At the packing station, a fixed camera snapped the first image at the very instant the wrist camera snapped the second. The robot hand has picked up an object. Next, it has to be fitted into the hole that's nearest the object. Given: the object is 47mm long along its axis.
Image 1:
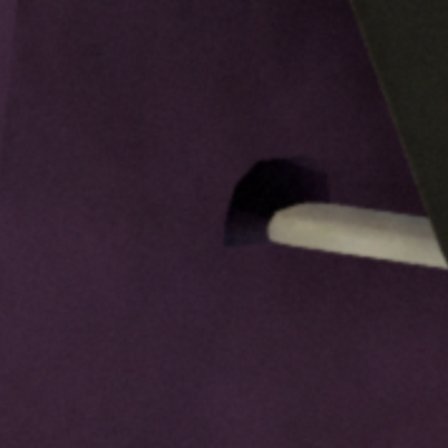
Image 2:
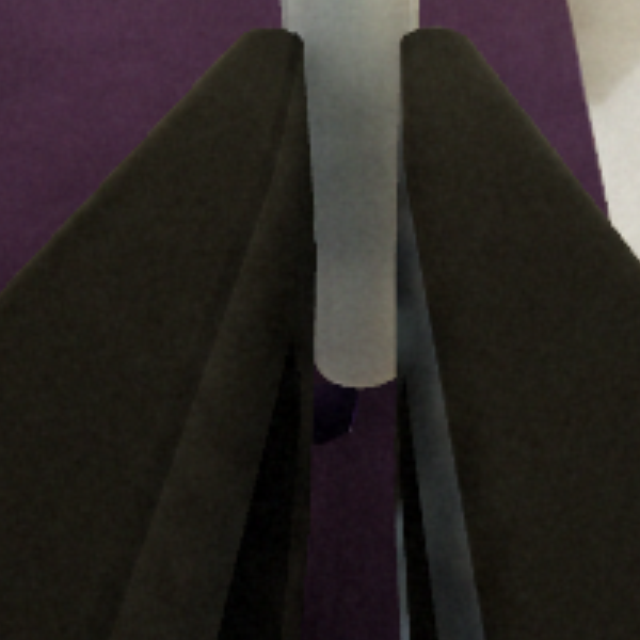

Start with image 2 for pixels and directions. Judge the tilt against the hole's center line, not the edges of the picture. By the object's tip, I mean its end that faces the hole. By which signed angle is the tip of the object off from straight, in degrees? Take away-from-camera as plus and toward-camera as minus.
+6°
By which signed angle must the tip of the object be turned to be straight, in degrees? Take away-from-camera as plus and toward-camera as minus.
-6°
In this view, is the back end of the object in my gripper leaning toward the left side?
Yes
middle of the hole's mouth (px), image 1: (279, 199)
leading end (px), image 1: (277, 217)
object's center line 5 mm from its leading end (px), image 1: (345, 227)
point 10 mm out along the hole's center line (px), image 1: (401, 235)
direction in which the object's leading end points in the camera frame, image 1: [-0.83, -0.12, 0.54]
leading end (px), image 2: (359, 384)
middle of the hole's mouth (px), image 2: (291, 410)
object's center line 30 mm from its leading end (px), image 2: (349, 35)
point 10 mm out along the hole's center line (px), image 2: (301, 317)
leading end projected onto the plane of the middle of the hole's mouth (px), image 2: (353, 417)
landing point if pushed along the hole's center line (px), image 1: (231, 204)
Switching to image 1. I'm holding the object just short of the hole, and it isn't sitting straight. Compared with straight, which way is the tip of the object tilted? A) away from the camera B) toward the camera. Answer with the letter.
B
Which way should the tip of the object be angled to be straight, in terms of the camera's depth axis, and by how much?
Away from the camera, 6°
